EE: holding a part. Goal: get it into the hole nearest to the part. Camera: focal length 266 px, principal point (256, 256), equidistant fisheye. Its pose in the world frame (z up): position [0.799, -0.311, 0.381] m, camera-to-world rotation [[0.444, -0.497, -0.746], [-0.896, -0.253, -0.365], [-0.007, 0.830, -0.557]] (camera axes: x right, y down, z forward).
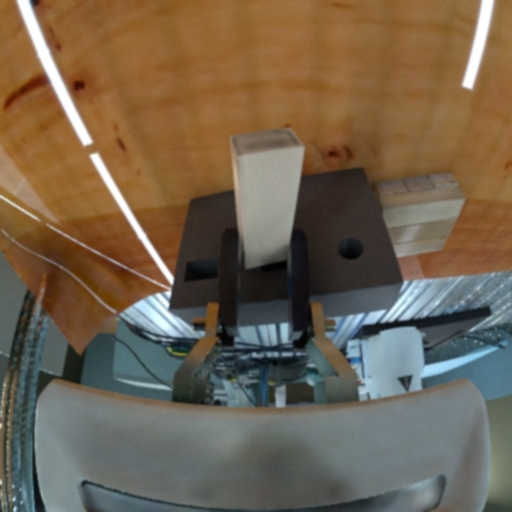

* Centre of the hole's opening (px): (272, 259)
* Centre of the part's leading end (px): (263, 254)
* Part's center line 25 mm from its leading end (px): (264, 226)
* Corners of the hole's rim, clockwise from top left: (252, 252), (292, 246), (294, 268), (252, 273)
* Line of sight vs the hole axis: 35°
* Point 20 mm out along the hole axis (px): (264, 240)
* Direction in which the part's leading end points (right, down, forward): [0.00, 0.54, 0.84]
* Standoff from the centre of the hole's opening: 8.5 mm
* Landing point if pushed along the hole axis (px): (266, 261)
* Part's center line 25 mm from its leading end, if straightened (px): (250, 226)

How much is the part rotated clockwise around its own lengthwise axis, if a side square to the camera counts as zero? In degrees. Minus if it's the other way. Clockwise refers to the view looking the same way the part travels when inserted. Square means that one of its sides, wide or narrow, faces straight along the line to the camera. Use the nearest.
-18

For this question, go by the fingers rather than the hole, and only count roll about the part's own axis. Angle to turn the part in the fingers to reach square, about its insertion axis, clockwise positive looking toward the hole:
+14°

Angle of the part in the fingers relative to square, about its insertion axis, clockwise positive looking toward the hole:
-14°

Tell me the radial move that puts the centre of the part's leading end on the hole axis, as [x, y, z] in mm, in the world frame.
[2.5, -2.8, -0.8]

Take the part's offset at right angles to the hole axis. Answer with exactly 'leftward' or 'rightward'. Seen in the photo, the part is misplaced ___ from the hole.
leftward

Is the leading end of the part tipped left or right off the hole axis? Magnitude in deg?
Left, 14°

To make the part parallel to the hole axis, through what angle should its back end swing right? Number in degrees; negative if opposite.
-14

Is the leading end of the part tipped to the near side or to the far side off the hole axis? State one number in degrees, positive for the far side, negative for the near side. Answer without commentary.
6

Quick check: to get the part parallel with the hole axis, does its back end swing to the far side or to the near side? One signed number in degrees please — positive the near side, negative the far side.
-6

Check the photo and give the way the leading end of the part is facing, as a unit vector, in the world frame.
[-0.89, -0.45, -0.02]

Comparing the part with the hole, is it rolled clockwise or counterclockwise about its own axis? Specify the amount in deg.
Counterclockwise, 16°

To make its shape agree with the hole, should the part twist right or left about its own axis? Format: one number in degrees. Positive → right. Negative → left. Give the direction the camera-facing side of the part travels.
-16
